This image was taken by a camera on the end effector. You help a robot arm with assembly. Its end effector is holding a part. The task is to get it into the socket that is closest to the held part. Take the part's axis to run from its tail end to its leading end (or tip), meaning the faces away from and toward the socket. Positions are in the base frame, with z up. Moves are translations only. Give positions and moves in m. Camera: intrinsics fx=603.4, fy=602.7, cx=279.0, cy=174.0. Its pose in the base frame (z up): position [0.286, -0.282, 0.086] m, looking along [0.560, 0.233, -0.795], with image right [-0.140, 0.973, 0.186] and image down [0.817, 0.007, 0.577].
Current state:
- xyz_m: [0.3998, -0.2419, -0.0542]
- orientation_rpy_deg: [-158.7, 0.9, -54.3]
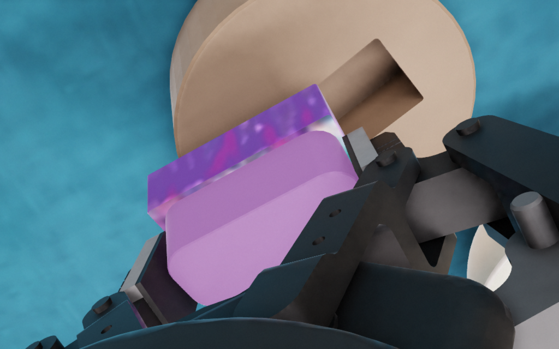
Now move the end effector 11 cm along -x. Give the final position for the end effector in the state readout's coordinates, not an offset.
[0.2898, -0.2419, -0.0542]
